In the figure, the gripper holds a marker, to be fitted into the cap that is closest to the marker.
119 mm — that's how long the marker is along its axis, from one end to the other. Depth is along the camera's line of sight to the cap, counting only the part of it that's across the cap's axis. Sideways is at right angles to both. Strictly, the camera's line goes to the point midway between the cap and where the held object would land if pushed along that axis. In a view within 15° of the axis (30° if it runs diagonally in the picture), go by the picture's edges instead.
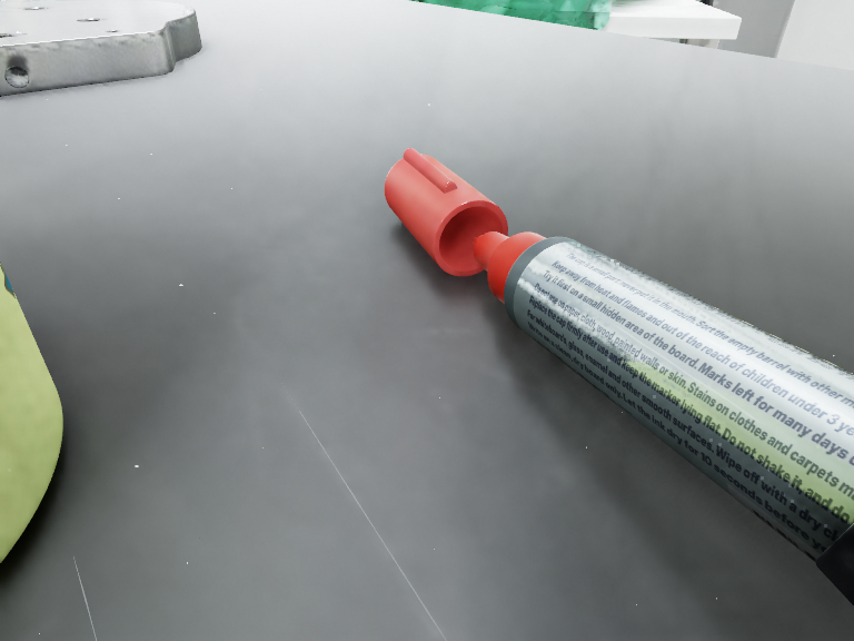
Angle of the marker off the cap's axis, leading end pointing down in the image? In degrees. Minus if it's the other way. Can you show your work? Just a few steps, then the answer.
Leading end at (475, 240)
50 mm back along its center line: (637, 341)
If it were straight, that would be at (625, 381)
The difference has a component of 36.6 px up in the image
At about 7.0 px/mm, that's 36.6 / 7.0 = 5.2 mm
Its tail end leans asin(5.2 / 50) = 6° that way, so its leading end points down in the image
Answer: 6

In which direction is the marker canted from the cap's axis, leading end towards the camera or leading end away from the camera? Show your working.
If it were straight, the marker would be seen about 38° from end-on
It's seen about 33° from end-on
Its tail end leans 38 - 33 = 5° towards the camera, so its leading end points away from the camera
Answer: away

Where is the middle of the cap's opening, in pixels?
(471, 239)

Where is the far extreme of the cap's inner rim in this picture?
(491, 258)

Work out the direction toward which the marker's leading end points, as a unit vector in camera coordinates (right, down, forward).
[-0.39, -0.40, 0.83]

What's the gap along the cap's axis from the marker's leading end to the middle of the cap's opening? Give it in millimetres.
1.5 mm

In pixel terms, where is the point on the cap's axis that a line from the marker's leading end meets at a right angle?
(474, 243)

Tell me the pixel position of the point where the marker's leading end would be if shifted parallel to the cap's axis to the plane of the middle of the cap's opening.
(472, 237)
